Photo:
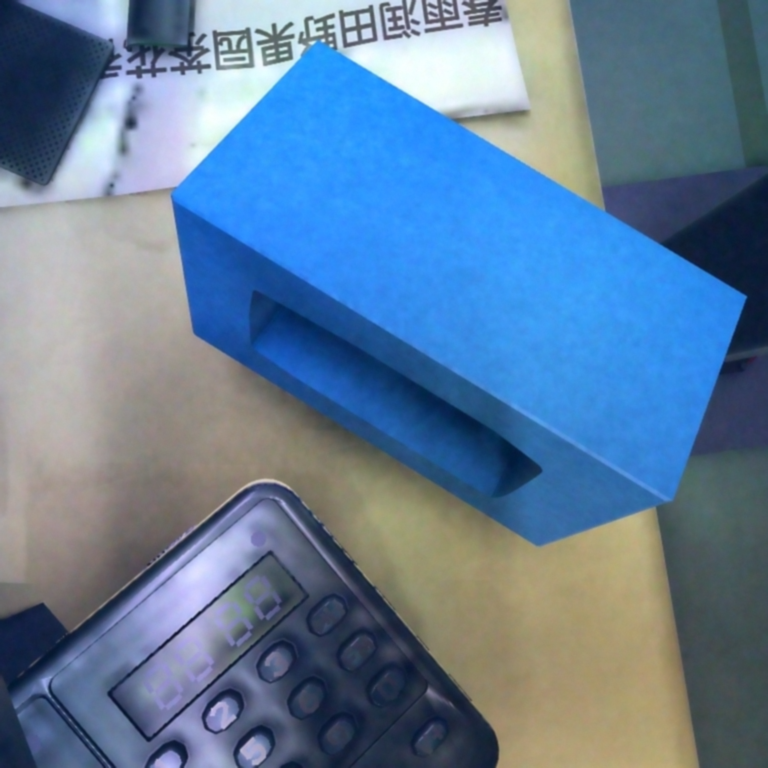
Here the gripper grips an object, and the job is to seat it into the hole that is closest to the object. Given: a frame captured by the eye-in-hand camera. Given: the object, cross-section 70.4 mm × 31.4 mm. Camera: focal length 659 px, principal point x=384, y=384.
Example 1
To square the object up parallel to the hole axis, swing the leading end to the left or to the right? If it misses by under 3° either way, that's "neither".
left
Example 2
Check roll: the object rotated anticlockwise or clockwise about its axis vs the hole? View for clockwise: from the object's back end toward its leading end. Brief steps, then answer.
Across its leading end, its midline runs from x=281, y=475 to x=486, y=718
Matched to the hole, that would run from x=282, y=476 to x=493, y=724
So it's rolled about 8° clockwise
Answer: clockwise
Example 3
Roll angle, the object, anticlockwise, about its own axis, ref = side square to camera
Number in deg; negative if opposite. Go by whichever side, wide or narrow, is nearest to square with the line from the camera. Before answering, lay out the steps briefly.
Across its leading end, its midline runs from x=281, y=475 to x=486, y=718
Square to the camera, that would run from x=283, y=478 to x=496, y=728
So it's rolled about 14° clockwise
Answer: -14
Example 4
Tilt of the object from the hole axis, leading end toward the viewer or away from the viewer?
toward
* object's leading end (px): x=384, y=596
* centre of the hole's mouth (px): x=384, y=401
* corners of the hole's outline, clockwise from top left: x=250, y=281, x=554, y=467, x=496, y=501, x=249, y=348
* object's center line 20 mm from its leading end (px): x=307, y=669
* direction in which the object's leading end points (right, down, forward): [0.75, -0.63, 0.22]
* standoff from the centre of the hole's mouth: 36.8 mm
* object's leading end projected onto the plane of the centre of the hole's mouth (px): x=464, y=447
